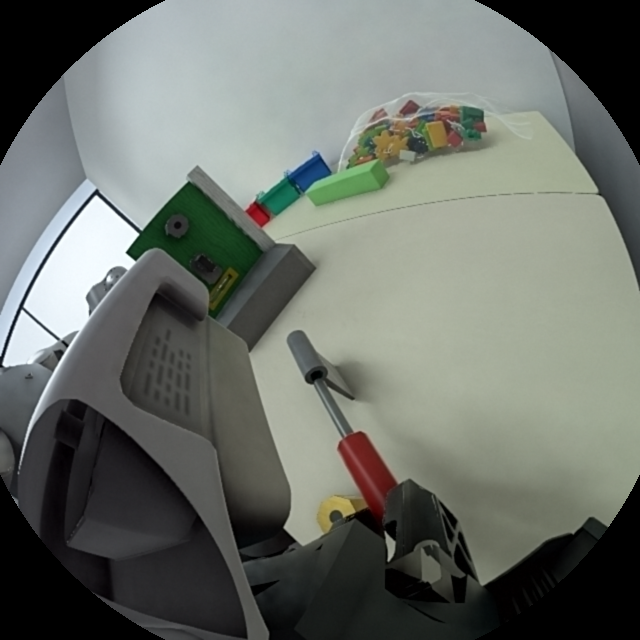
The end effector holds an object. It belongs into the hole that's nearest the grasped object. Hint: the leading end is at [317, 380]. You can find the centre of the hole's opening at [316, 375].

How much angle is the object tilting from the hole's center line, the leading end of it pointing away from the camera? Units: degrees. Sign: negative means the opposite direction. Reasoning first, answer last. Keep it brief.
Leading end at [317, 380]
50 mm back along its center line: [351, 440]
If it were straight, that would be at [350, 440]
The difference has a component of 0.0 px toward the camera
At about 0.76 px/mm, that's 0.0 / 0.76 = 0.0 mm
Its tail end leans asin(0.0 / 50) = 0° that way
=> 0

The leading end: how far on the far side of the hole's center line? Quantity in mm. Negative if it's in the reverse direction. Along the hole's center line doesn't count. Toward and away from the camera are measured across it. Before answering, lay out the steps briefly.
Leading end at [317, 380], hole at [316, 375]
Gap along the axis ≈ 0.3 mm
Pushed straight in, it lands at [317, 380]
Its miss has a component of 4.5 px away from the camera
Scale that way ≈ 1.0 px/mm
Offset = 4.5 / 1.0 = 4.5 mm
=> +4.5

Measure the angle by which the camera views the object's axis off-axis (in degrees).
49

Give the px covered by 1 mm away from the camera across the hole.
1.0

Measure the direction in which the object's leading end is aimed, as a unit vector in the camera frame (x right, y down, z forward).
[-0.37, -0.48, 0.80]
